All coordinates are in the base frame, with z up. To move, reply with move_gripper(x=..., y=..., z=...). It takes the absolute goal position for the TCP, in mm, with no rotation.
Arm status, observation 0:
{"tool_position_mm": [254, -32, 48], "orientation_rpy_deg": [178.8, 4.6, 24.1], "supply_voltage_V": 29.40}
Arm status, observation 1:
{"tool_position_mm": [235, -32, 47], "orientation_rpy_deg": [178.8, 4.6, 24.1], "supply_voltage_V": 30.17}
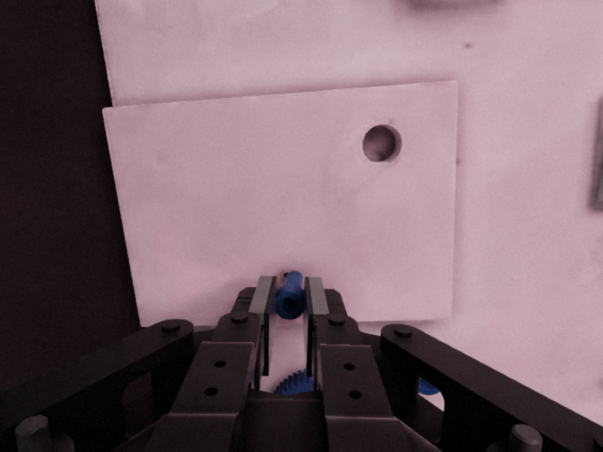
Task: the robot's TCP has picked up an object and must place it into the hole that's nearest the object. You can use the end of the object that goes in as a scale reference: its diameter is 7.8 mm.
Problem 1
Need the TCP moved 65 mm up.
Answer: move_gripper(x=235, y=-32, z=112)
